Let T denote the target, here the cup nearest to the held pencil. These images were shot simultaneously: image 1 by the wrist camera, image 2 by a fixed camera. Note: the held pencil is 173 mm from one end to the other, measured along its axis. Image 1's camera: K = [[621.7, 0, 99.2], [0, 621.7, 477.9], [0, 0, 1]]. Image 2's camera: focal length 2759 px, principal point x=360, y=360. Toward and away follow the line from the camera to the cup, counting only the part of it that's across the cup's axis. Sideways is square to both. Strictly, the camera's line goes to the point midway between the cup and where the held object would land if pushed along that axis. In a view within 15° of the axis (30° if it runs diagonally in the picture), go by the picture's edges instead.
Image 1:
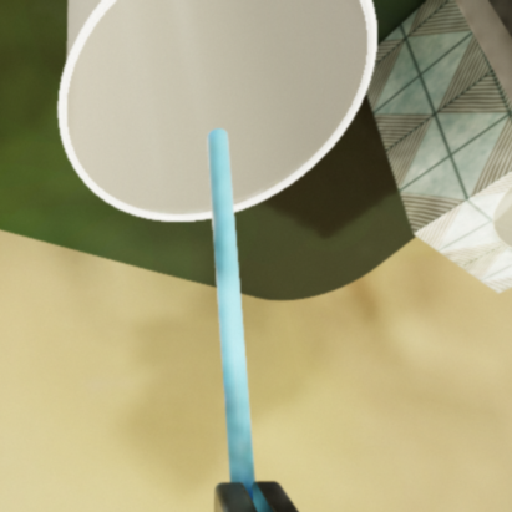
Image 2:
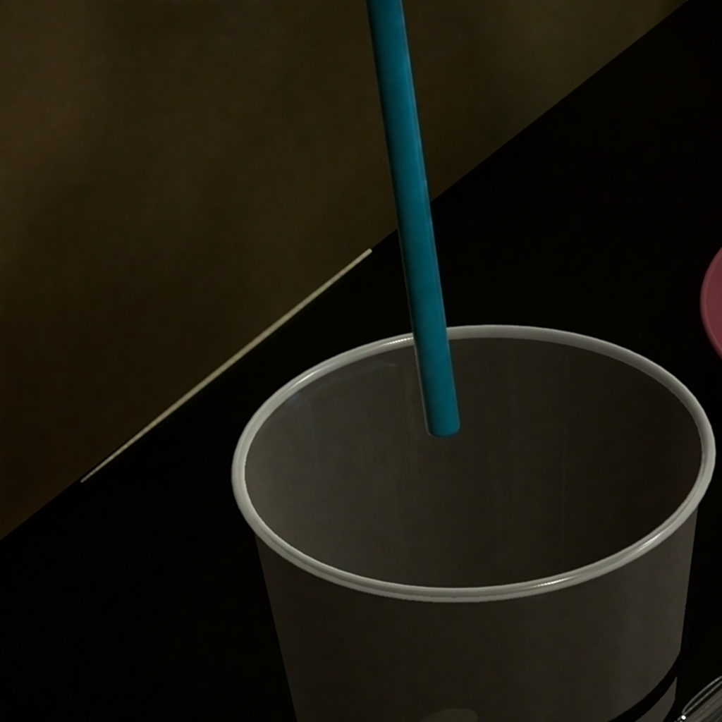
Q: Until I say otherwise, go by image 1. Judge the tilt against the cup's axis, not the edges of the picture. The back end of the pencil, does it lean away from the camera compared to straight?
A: Yes
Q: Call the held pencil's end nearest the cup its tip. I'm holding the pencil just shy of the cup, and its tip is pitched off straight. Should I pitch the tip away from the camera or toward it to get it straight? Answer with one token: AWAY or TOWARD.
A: AWAY
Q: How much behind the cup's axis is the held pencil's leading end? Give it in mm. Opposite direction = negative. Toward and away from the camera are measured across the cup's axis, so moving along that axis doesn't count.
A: 5.5
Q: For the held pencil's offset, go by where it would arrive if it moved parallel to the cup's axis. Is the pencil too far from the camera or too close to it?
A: Too far from the camera, by 5.5 mm.
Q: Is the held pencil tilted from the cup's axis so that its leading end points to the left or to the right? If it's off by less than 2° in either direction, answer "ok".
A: Right
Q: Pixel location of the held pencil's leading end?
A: x=217, y=134
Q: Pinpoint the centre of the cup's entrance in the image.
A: x=213, y=109
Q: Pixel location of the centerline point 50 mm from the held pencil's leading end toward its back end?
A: x=226, y=269
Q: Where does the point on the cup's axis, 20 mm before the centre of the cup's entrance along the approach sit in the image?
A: x=224, y=156
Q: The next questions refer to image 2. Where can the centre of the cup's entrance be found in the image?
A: x=472, y=448
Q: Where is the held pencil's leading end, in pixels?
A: x=443, y=432
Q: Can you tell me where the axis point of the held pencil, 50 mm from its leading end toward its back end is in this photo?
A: x=411, y=203
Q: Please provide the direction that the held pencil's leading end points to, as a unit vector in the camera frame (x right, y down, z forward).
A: [0.14, 0.89, 0.43]
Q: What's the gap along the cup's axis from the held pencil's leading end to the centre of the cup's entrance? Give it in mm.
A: 4.9 mm
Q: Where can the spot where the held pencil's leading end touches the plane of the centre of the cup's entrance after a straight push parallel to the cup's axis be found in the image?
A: x=445, y=452
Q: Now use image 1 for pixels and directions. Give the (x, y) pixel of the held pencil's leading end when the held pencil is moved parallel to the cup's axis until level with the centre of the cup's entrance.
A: x=214, y=123
